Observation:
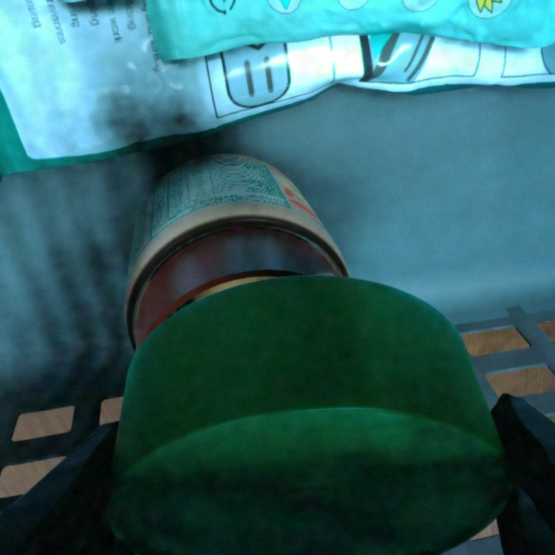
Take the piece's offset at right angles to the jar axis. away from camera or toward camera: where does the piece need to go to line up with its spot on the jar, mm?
away from camera, 12.1 mm
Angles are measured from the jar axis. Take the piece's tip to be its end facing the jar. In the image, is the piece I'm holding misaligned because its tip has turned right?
Yes
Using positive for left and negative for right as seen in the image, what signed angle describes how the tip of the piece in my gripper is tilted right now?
-10°
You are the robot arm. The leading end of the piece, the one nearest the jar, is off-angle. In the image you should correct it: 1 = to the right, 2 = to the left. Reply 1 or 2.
2
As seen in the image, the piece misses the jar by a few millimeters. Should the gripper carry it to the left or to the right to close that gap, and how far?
To the left, 7.5 mm
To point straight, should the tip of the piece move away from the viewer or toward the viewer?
away
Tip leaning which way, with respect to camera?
Toward the camera.
